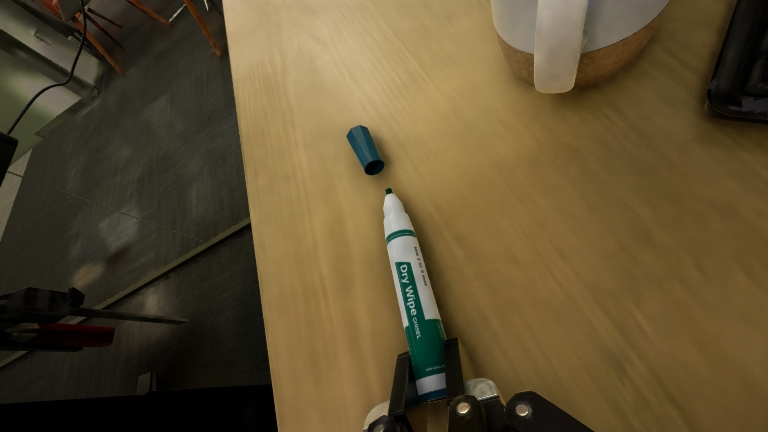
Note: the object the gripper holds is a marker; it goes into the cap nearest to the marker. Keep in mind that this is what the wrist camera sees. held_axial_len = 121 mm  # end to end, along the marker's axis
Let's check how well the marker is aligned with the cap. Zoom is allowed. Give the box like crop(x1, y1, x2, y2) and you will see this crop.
crop(340, 130, 440, 230)
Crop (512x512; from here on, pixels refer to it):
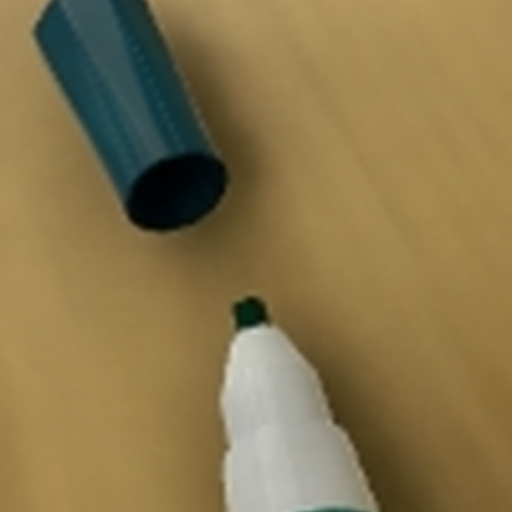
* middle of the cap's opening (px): (176, 192)
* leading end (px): (248, 298)
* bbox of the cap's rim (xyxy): [129, 154, 223, 229]
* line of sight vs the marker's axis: 52°
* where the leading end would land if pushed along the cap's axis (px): (196, 198)
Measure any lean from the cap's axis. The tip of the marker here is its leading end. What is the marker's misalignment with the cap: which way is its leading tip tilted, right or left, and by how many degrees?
Right, 10 degrees
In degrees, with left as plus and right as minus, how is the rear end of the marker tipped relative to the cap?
+10°
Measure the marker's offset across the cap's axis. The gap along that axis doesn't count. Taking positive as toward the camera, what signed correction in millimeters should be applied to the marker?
+3 mm
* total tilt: 11°
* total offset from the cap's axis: 4 mm
